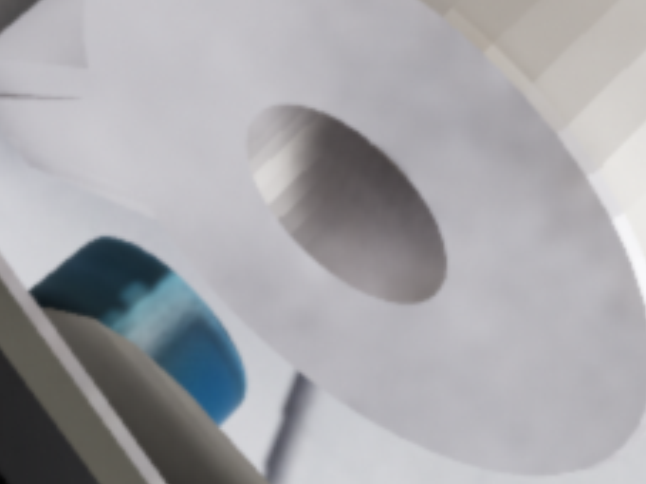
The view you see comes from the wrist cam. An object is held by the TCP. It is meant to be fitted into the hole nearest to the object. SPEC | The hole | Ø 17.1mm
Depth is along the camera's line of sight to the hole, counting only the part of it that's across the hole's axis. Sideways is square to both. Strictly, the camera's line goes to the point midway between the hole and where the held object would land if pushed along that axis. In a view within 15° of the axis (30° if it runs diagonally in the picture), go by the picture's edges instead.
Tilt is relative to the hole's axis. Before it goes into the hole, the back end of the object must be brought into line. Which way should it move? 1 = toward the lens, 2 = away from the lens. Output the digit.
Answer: 1
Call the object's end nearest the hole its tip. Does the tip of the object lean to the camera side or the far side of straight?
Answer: It leans to the camera side, by 2°.
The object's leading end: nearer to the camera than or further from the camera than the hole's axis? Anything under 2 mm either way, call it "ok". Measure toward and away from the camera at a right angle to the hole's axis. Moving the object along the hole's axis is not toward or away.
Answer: ok
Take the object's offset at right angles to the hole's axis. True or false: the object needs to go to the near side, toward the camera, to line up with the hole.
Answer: True
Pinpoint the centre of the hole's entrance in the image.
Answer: [343, 205]
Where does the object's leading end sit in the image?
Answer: [165, 322]
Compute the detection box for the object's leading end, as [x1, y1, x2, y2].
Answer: [84, 233, 250, 408]
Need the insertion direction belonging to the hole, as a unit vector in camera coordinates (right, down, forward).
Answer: [0.71, -0.61, 0.36]
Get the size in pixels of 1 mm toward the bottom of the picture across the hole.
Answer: 14.8
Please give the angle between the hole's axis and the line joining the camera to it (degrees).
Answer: 60
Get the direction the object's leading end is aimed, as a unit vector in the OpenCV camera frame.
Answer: [0.72, -0.61, 0.33]
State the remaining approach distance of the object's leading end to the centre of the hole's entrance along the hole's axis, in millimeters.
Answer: 15.2 mm
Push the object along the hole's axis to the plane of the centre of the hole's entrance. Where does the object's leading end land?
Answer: [312, 183]
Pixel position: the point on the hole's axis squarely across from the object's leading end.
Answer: [196, 346]
